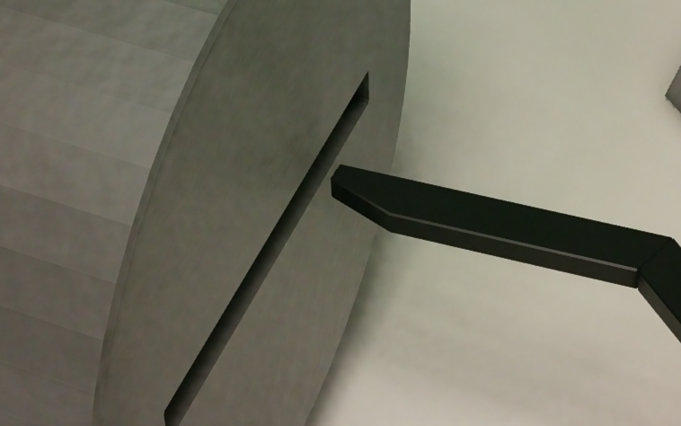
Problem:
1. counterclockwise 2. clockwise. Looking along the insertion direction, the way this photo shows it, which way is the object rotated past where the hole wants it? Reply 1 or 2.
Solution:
2

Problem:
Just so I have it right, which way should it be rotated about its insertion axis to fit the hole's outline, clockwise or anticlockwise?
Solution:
Anticlockwise

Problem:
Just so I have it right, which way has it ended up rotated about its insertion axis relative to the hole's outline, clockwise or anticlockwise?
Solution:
Clockwise

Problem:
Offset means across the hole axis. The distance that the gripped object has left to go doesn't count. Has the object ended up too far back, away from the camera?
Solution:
No

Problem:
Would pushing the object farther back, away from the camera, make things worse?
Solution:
No

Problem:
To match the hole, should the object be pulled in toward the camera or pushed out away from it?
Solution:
Pushed out

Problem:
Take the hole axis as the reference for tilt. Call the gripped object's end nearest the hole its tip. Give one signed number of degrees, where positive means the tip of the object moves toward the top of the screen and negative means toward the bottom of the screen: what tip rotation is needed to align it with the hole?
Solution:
4

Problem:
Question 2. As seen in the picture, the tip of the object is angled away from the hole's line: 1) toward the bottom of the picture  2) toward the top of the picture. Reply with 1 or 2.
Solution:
1

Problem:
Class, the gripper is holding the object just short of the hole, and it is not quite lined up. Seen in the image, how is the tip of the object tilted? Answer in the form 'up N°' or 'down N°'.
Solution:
down 4°

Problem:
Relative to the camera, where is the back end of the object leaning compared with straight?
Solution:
Toward the camera

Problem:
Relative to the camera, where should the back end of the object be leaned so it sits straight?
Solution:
Away from the camera

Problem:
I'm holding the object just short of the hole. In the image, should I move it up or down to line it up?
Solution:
up

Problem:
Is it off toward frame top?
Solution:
No
